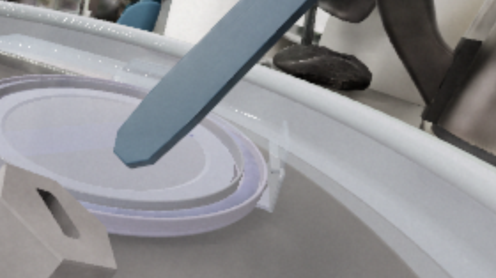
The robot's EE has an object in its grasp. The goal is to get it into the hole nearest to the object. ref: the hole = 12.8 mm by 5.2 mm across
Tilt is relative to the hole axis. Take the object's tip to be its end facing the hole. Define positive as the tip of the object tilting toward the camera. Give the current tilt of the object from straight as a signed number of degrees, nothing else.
7.9
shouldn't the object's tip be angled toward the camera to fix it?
no
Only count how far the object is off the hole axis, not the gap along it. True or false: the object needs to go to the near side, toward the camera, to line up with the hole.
True
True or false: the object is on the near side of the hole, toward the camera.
False
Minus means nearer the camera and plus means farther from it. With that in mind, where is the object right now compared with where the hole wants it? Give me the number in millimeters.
+2.6 mm
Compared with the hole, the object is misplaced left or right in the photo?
Right
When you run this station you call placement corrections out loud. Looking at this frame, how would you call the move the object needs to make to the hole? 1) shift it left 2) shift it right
1
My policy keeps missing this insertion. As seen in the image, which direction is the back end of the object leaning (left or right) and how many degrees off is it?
Right, 5.3 degrees
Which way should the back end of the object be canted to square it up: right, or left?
It should be canted left.
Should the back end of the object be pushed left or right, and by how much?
Left, 5.3°
